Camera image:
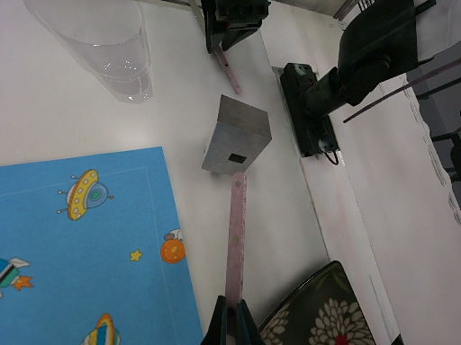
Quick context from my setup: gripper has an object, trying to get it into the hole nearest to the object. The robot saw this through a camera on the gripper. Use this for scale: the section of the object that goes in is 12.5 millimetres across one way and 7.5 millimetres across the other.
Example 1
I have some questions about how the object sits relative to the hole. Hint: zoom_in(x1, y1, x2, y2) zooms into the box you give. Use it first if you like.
zoom_in(180, 120, 280, 220)
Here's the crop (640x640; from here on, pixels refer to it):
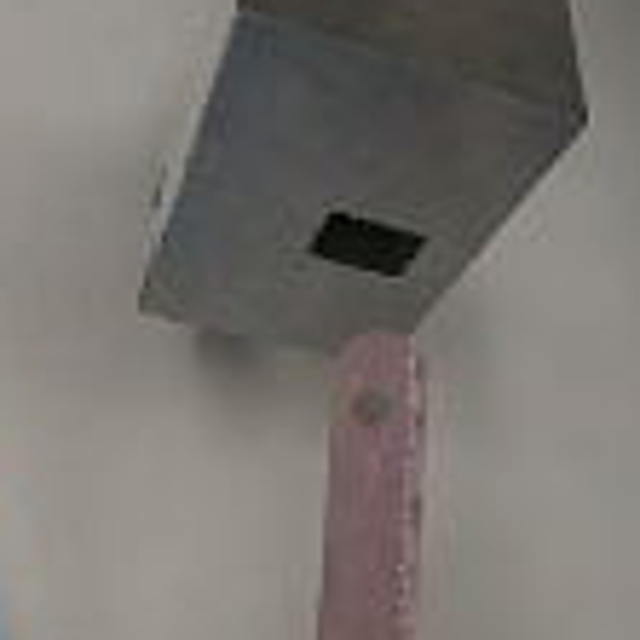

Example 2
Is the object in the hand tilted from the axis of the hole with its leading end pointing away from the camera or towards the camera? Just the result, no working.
towards

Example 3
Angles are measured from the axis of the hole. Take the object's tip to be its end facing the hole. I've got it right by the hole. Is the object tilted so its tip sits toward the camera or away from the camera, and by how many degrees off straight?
Tip toward the camera, 14°

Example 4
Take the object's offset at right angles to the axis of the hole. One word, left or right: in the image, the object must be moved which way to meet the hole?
left

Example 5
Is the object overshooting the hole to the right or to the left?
right

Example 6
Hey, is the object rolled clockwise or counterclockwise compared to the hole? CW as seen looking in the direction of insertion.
counterclockwise

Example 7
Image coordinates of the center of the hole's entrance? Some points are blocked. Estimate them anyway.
(366, 246)

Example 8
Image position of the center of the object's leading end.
(383, 336)

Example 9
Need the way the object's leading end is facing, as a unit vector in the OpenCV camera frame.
[0.07, -0.95, 0.32]

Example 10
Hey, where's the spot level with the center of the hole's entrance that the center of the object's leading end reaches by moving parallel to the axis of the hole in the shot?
(384, 238)
